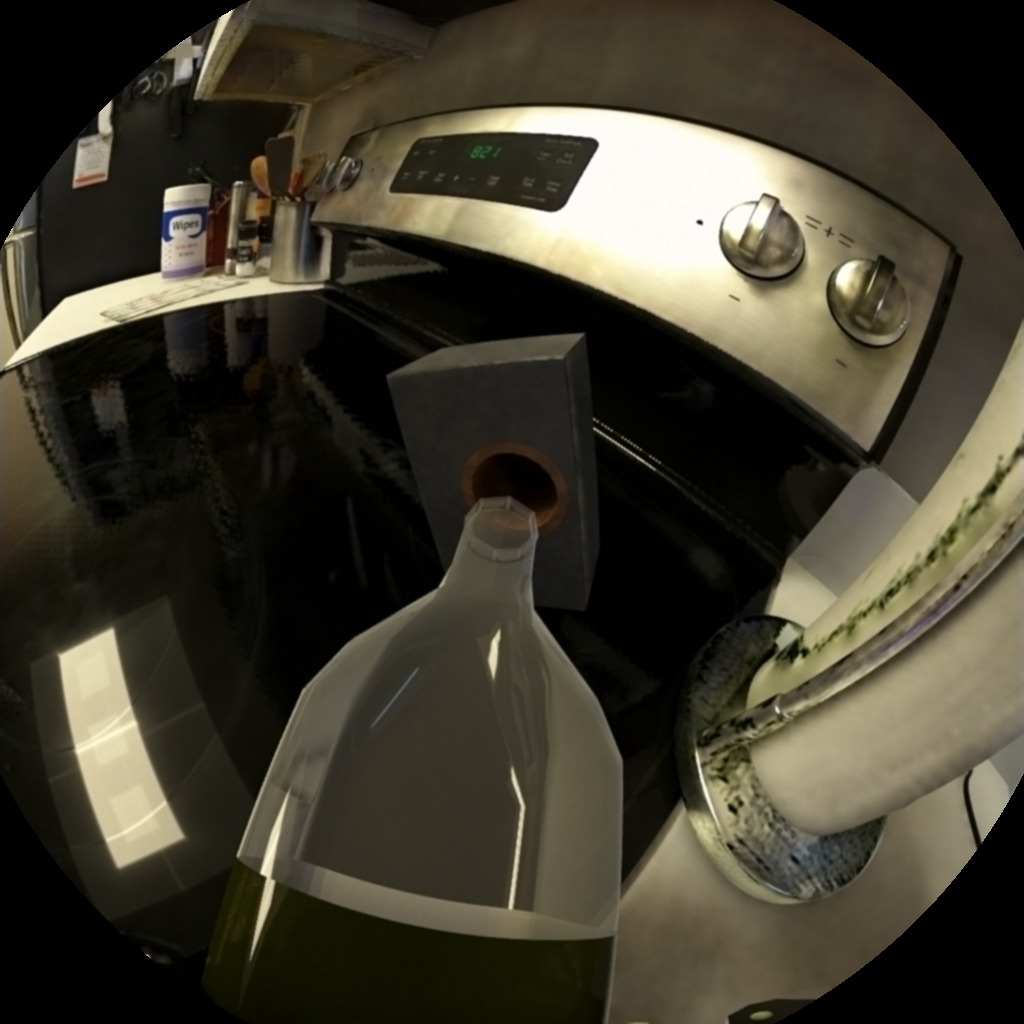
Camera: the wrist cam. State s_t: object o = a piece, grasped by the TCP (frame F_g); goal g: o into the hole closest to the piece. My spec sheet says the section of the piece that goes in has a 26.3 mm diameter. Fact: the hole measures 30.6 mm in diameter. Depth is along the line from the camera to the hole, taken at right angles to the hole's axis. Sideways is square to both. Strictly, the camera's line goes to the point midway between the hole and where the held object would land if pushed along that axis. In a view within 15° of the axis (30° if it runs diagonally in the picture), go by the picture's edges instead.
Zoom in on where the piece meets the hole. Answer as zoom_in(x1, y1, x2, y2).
zoom_in(260, 350, 730, 820)
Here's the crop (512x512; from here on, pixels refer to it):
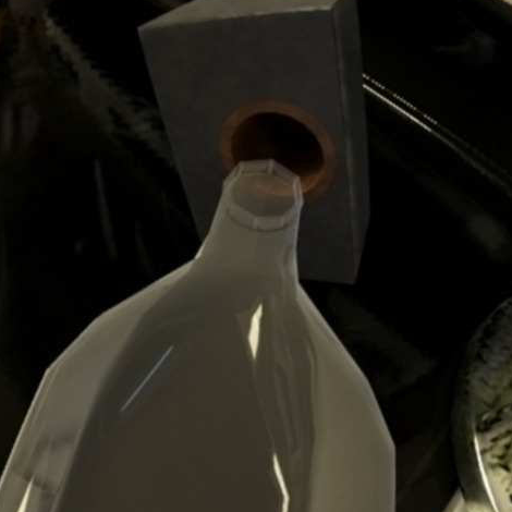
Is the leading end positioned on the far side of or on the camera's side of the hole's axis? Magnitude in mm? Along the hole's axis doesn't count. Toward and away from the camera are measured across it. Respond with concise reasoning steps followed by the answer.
Leading end at [263, 191], hole at [276, 156]
Gap along the axis ≈ 6.5 mm
Pushed straight in, it lands at [269, 179]
Its miss has a component of 23.5 px away from the camera
Scale that way ≈ 2.48 px/mm
Offset = 23.5 / 2.48 = 9.5 mm
Answer: 9.5 mm to the far side
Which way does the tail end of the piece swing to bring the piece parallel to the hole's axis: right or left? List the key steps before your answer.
Leading end at [263, 191]
50 mm back along its center line: [234, 325]
If it were straight, that would be at [196, 314]
The difference has a component of 38.7 px right
At about 4.29 px/mm, that's 38.7 / 4.29 = 9.0 mm
Its tail end leans asin(9.0 / 50) = 10° that way, so its leading end points left
Answer: left
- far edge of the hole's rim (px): [258, 188]
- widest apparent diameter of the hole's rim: 97 px
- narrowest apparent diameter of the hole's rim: 78 px
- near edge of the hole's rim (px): [296, 119]
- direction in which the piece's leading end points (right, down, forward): [0.12, -0.60, 0.79]
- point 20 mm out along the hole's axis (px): [254, 193]
